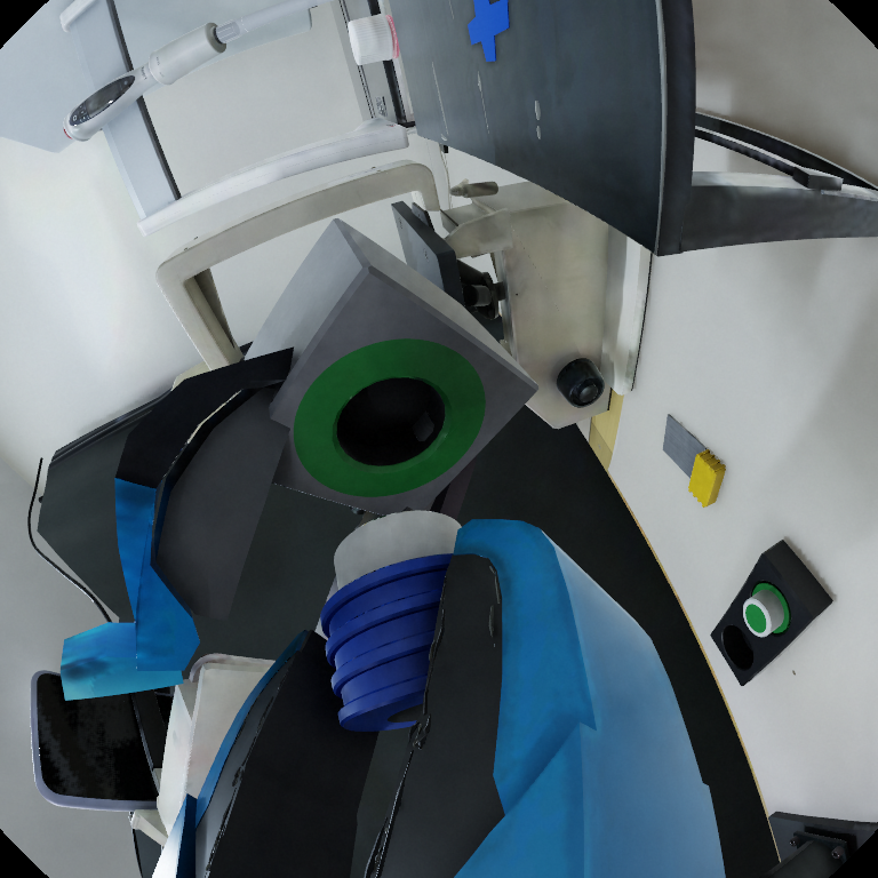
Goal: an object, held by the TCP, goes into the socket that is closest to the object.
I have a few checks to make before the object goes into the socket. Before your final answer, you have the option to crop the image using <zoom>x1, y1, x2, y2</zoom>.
<zoom>60, 280, 530, 750</zoom>
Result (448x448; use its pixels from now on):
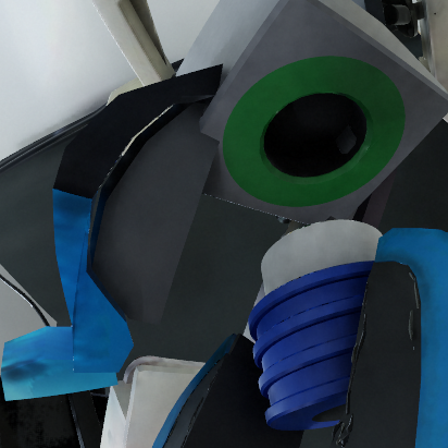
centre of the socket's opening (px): (317, 141)
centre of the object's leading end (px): (323, 257)
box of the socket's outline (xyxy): [261, 93, 370, 183]
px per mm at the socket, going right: 3.3
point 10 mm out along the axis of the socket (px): (326, 163)
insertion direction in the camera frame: [-0.34, -0.63, 0.70]
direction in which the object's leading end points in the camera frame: [-0.28, -0.66, 0.70]
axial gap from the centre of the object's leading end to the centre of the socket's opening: 35.8 mm
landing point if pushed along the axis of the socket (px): (292, 164)
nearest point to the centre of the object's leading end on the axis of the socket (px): (355, 232)
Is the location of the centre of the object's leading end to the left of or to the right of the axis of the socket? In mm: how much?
left, 9.8 mm
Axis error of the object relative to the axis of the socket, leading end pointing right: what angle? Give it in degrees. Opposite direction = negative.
3.4
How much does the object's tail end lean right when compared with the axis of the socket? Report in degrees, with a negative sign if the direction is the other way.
-3.4
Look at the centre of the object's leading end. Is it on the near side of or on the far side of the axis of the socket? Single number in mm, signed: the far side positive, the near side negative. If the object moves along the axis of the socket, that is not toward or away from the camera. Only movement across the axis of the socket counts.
5.3
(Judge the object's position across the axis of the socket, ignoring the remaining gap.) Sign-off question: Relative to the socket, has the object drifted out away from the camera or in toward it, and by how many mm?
Out away from the camera, 5.3 mm
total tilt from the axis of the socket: 3.4 degrees
